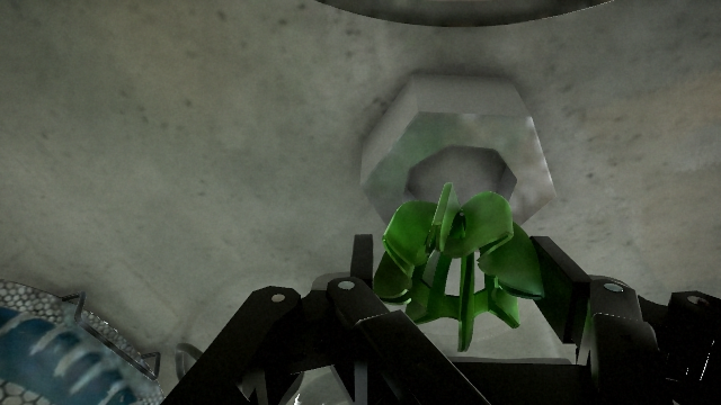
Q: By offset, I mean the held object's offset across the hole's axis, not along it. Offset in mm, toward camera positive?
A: -2.4 mm
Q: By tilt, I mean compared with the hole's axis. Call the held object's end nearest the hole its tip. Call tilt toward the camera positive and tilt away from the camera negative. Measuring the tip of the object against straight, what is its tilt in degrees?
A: -10°
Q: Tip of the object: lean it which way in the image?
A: Left
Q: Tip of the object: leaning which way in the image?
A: Right
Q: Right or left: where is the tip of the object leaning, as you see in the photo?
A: right
